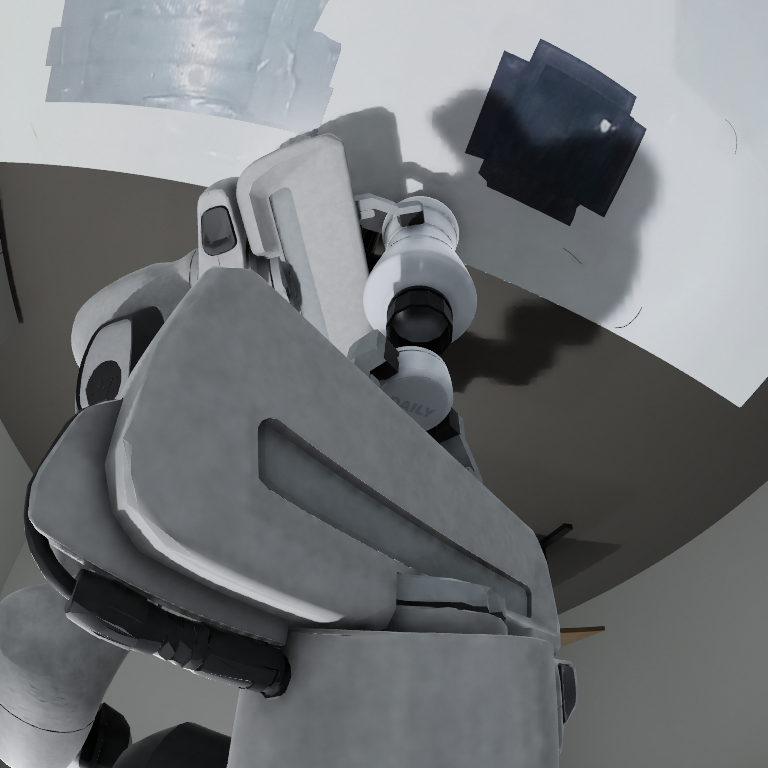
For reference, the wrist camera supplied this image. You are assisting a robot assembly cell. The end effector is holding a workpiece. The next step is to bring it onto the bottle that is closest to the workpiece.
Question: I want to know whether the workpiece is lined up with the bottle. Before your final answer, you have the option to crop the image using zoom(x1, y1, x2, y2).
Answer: zoom(290, 260, 470, 440)
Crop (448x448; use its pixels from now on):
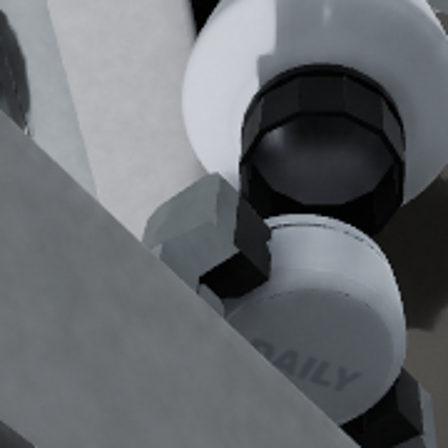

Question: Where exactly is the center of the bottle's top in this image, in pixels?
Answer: [321, 183]

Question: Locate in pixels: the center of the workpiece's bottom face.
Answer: [293, 301]

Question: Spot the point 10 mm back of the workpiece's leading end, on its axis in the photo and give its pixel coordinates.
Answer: [299, 332]

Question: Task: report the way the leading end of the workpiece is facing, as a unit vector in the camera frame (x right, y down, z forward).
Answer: [-0.06, -0.59, 0.80]

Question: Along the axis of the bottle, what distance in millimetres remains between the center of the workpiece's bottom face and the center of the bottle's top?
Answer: 20.5 mm

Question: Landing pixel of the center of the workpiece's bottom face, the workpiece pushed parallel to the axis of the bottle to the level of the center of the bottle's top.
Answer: [296, 238]

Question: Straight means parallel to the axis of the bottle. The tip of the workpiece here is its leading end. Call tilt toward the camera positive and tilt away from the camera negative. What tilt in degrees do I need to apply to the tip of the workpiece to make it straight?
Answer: +4°

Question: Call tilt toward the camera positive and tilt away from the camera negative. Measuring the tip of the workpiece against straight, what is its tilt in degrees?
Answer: -4°

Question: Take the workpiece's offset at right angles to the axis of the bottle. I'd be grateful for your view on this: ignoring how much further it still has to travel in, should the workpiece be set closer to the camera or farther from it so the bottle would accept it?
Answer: closer

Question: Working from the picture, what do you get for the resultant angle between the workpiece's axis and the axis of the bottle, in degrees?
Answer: 9
